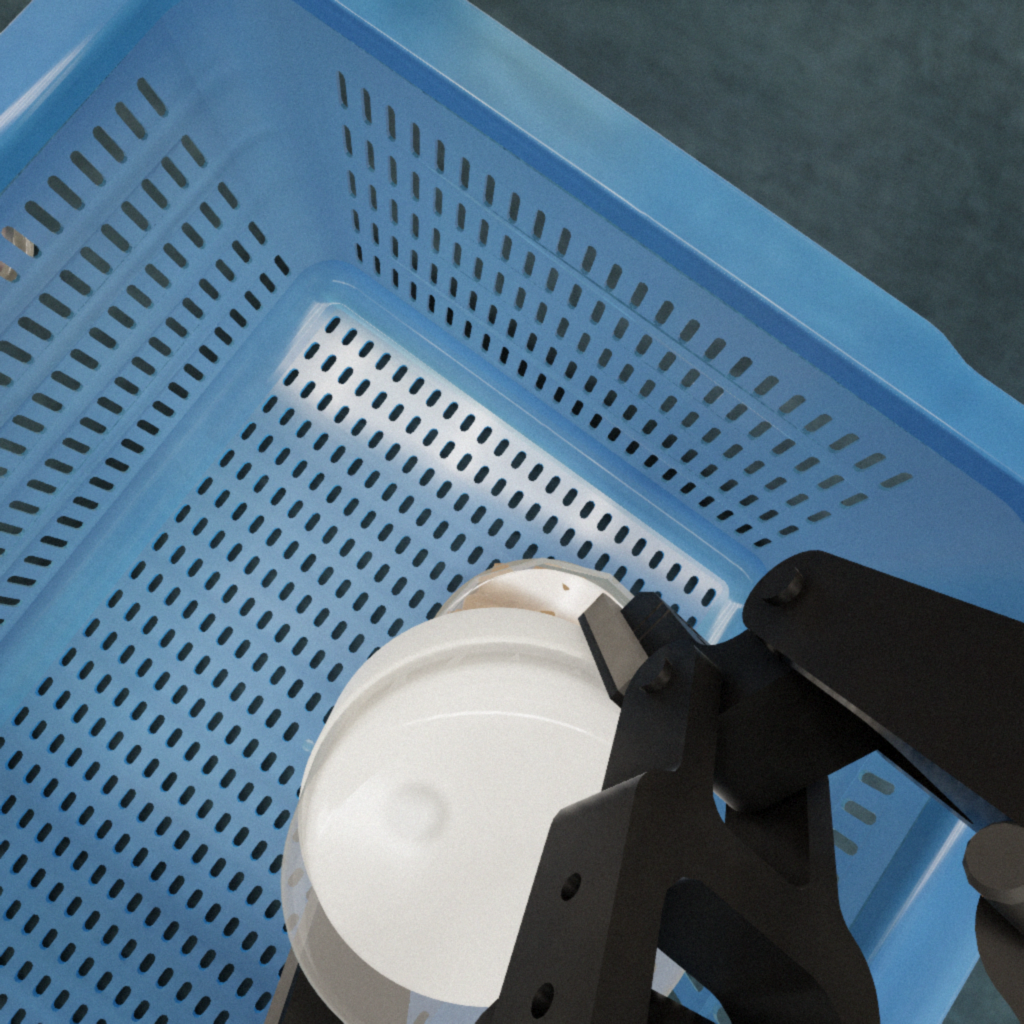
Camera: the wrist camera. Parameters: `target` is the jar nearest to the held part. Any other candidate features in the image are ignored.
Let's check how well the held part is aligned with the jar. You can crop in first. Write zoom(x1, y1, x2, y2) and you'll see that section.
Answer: zoom(150, 394, 780, 1024)
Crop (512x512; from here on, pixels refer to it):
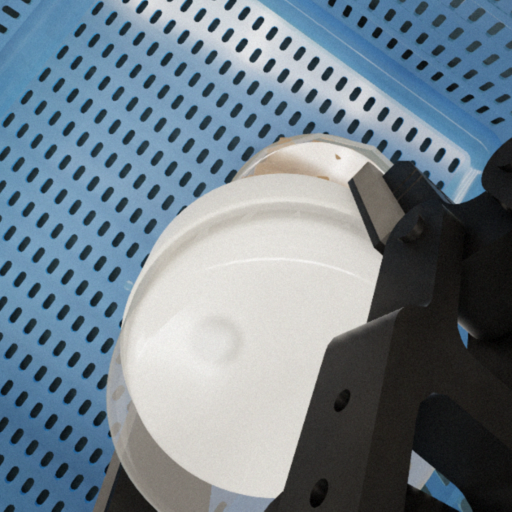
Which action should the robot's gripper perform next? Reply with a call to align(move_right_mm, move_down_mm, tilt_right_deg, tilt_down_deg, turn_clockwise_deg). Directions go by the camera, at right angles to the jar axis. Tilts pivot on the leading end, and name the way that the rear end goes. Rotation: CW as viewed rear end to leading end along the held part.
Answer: align(11.5, -12.3, 0, -16, 0)
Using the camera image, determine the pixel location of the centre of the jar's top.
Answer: (322, 245)
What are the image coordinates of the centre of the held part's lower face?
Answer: (281, 309)
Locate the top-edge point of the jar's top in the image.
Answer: (321, 133)
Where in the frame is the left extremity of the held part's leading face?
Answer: (138, 310)
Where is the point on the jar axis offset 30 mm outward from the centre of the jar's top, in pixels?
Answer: (334, 267)
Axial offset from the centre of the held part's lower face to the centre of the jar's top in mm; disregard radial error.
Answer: Hard to tell from nearly end-on: about 7 to 24 mm. A side view would settle it.
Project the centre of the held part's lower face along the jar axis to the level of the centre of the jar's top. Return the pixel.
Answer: (280, 291)
